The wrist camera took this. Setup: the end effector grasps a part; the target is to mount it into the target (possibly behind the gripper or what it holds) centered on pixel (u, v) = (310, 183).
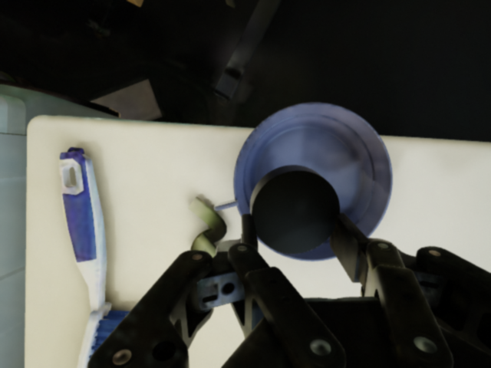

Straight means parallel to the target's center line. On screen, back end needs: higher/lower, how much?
Higher, 11°

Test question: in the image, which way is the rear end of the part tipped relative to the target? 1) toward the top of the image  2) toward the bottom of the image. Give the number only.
2

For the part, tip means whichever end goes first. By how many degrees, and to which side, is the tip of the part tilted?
10° to the left

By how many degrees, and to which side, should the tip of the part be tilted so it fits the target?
10° to the right

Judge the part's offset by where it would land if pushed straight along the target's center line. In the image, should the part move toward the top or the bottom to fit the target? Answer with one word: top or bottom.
top

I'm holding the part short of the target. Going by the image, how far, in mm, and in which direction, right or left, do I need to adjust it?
14 mm, right

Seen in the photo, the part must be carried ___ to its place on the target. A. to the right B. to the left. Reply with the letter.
A

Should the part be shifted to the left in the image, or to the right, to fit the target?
It should be shifted to the right.
